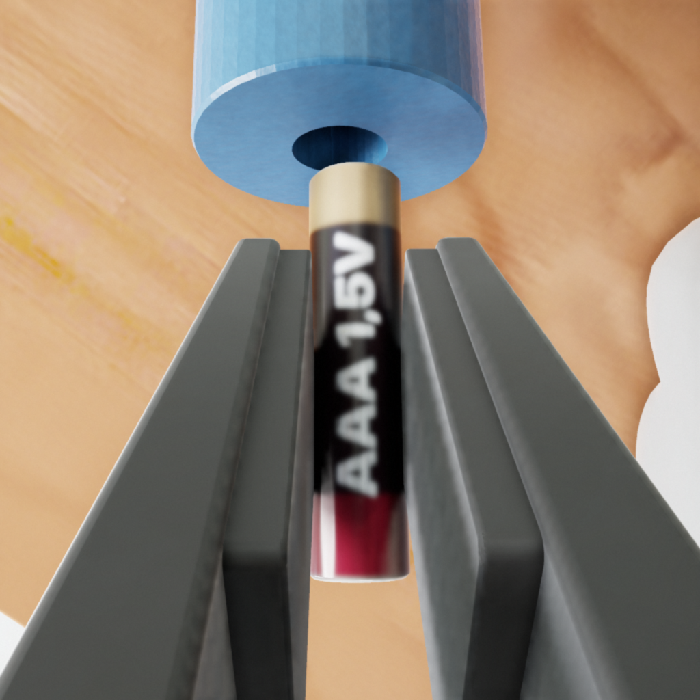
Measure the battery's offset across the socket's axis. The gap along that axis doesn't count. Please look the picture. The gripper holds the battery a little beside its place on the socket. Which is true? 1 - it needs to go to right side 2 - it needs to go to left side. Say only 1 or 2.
2

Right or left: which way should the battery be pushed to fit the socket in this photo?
It should be pushed to the left.

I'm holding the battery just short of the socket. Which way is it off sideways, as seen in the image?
Right.

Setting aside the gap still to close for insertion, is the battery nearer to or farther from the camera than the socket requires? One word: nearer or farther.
nearer

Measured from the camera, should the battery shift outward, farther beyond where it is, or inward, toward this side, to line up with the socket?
Outward

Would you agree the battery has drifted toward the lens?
Yes
